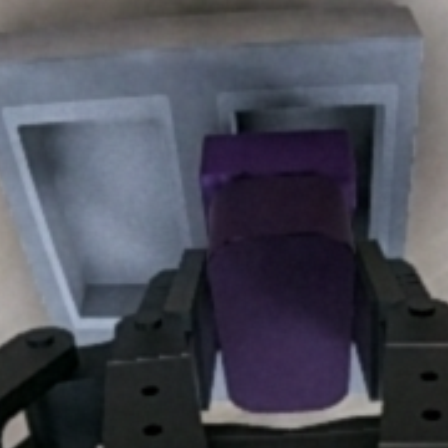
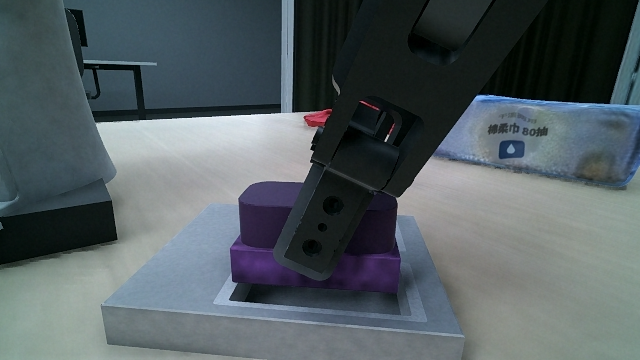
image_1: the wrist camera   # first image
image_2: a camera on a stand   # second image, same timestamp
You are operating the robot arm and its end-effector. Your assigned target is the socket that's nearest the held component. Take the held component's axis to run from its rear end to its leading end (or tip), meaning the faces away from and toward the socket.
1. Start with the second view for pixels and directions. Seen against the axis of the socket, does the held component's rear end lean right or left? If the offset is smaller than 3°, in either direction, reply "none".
none

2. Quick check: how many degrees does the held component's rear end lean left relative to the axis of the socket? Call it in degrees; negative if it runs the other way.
1

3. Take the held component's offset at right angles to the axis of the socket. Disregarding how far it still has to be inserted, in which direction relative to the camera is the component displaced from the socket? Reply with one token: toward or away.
away

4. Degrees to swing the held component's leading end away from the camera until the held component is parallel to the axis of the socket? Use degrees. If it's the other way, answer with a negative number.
0

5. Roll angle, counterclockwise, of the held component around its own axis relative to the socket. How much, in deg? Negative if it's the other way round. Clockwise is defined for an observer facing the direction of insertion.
-1

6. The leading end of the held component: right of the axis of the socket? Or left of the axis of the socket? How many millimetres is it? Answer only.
Left, 2 mm

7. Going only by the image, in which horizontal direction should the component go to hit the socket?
Rightward
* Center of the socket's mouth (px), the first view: (310, 221)
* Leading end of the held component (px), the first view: (280, 236)
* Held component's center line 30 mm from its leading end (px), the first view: (285, 331)
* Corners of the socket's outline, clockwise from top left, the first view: (229, 110), (385, 103), (373, 307), (250, 314)
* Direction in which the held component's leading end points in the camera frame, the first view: [-0.06, -0.61, 0.79]
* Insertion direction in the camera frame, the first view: [-0.05, -0.59, 0.80]
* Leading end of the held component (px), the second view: (317, 266)
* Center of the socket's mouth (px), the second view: (322, 281)
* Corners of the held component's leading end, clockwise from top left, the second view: (254, 244), (390, 252), (398, 294), (231, 283)
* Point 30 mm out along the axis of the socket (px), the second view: (325, 211)
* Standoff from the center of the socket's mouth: 2 mm
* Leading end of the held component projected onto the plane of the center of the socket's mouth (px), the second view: (317, 270)
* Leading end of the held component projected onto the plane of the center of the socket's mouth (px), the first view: (279, 231)
